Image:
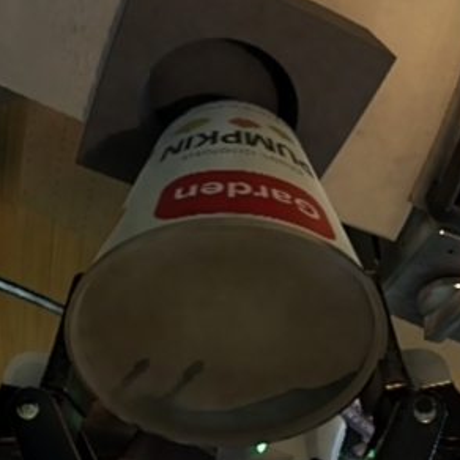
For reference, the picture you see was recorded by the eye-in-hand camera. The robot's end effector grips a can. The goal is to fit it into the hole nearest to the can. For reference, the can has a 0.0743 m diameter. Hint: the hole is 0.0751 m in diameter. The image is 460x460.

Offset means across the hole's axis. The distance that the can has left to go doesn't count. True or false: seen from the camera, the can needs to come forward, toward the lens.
True

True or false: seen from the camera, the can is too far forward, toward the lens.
False

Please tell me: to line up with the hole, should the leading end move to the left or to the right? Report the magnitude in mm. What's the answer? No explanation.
left, 5.4 mm

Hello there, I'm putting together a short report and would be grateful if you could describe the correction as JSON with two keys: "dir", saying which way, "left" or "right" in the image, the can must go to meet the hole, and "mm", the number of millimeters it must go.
{"dir": "left", "mm": 5.4}

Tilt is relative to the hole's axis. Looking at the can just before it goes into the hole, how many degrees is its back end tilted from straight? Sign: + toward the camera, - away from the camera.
+14°

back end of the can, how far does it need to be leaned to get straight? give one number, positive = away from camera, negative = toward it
+14°

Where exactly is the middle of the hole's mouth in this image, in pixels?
(217, 115)

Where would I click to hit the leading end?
(228, 179)

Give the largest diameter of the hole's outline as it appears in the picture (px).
161 px

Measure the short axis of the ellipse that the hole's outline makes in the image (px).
142 px

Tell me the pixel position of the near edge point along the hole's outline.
(219, 37)

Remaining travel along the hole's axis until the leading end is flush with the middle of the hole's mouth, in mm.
16.9 mm

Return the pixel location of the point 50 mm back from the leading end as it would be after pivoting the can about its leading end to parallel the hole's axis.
(227, 259)

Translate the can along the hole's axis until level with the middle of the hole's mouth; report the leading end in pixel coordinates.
(228, 159)
